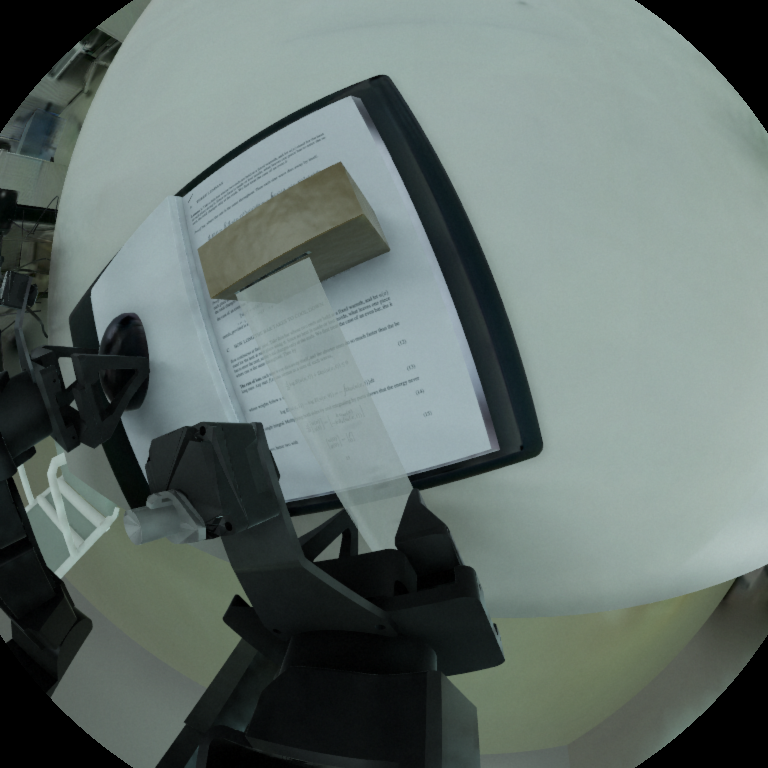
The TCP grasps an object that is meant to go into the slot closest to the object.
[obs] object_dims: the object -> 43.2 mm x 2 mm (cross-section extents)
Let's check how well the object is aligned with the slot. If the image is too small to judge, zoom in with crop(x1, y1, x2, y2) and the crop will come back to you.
crop(110, 170, 480, 540)
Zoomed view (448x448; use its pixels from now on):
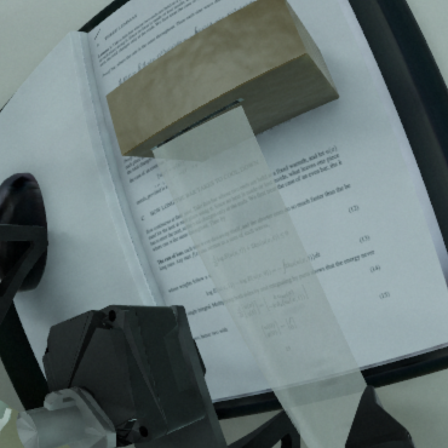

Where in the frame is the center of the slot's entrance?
(194, 125)

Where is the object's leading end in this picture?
(195, 128)

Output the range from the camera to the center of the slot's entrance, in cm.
16.9 cm

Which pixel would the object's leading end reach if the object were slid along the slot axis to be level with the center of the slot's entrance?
(194, 125)

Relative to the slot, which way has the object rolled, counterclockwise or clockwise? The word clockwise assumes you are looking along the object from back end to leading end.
clockwise

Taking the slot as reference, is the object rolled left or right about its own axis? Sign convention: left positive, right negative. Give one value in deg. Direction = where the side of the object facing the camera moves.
-12.4

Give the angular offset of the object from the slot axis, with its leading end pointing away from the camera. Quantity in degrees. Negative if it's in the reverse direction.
-7.4

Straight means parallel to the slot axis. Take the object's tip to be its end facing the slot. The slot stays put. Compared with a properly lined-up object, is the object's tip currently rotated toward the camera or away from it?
The tip is rotated 7.4° toward the camera.

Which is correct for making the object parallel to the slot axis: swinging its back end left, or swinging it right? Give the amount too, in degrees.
left, 3.9°

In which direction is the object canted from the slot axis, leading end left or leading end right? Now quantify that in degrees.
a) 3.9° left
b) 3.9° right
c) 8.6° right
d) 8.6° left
a

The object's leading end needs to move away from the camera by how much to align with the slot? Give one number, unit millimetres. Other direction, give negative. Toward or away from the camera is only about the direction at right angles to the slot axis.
0
